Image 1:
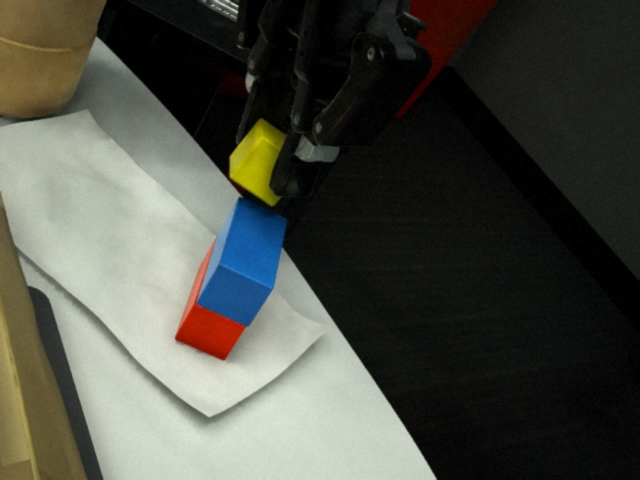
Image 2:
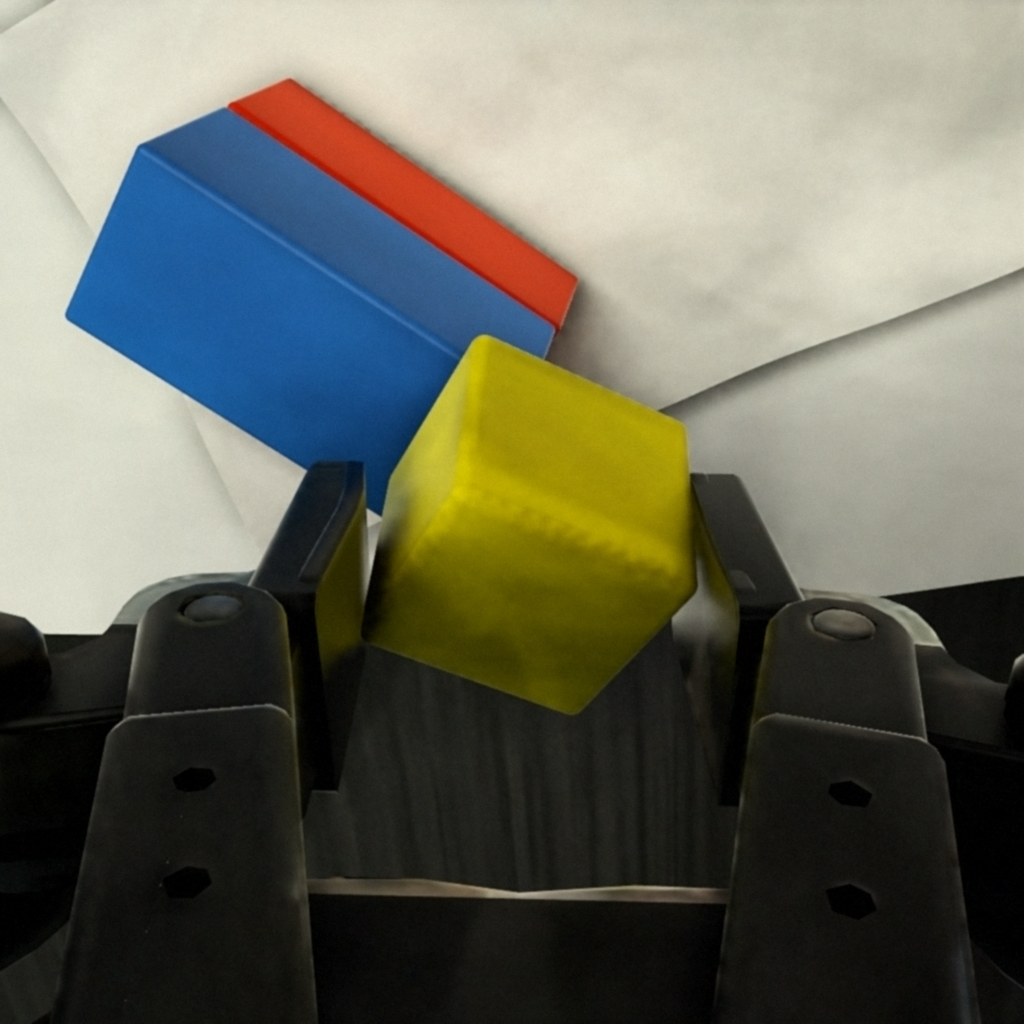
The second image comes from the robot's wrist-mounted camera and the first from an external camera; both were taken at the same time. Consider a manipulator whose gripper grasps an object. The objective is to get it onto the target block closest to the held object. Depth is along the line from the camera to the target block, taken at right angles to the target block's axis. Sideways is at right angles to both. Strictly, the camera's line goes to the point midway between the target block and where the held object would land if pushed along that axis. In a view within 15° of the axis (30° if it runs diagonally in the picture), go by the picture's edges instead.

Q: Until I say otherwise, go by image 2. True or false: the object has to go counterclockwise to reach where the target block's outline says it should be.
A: False.

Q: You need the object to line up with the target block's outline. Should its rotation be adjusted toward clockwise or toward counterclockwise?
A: It should be adjusted toward clockwise.

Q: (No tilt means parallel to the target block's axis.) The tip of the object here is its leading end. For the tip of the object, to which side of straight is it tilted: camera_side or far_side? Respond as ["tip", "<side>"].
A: ["tip", "camera_side"]

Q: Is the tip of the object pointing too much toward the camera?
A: Yes

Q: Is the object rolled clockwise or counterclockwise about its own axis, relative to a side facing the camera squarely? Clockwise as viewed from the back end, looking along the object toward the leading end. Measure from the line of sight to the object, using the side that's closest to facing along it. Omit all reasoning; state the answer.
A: clockwise

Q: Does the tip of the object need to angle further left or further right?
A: Further right

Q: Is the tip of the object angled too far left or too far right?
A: Too far left

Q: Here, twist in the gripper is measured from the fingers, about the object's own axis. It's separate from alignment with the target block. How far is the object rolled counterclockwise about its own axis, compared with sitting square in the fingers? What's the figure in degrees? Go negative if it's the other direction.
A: -26
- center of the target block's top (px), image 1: (255, 239)
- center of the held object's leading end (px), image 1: (250, 182)
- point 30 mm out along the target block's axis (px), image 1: (282, 195)
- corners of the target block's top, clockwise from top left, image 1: (239, 194), (288, 218), (274, 289), (218, 263)
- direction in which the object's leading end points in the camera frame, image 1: [-0.62, 0.72, 0.30]
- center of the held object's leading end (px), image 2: (534, 449)
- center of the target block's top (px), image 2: (290, 359)
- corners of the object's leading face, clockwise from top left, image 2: (479, 324), (691, 420), (580, 554), (387, 476)
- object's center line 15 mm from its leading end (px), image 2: (528, 534)
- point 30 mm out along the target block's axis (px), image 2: (201, 455)
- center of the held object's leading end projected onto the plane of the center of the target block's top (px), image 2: (542, 425)
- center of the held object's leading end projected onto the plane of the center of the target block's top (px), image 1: (244, 193)

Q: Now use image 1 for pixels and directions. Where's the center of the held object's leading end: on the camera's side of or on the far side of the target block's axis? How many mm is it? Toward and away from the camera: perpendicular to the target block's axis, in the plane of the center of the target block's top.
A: 30.4 mm to the far side

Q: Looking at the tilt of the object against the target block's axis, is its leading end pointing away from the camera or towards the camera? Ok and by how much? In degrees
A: 15° towards

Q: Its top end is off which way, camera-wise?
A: Away from the camera.
